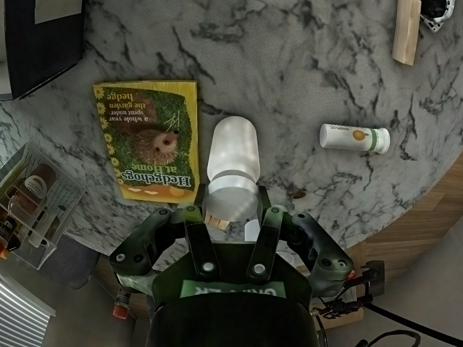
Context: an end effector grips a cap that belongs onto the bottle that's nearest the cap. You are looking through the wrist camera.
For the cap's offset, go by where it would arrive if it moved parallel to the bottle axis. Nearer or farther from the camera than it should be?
farther
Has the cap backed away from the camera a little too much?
Yes
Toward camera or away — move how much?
2.4 mm toward the camera.
